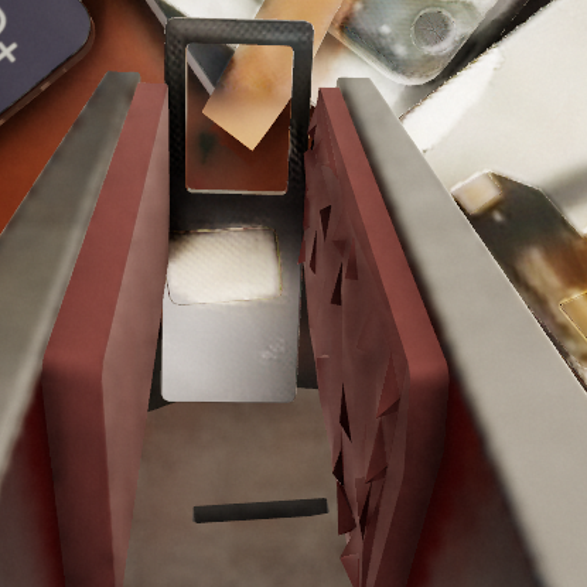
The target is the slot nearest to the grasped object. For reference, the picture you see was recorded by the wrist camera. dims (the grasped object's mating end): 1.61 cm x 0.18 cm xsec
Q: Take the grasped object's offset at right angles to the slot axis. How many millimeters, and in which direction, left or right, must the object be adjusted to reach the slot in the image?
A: 2.7 mm, right

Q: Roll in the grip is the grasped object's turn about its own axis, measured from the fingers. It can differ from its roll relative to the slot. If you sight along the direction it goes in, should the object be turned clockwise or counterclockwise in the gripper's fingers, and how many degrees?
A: Counterclockwise, 2 degrees

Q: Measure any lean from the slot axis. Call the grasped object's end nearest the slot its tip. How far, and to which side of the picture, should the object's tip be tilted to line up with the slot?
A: 6° to the right

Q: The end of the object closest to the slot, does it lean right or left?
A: It leans left.

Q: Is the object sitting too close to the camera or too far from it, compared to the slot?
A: Too close

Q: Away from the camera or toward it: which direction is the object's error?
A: Toward the camera.

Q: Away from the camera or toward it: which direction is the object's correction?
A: Away from the camera.

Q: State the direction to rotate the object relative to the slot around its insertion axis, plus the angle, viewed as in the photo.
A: counterclockwise, 2°
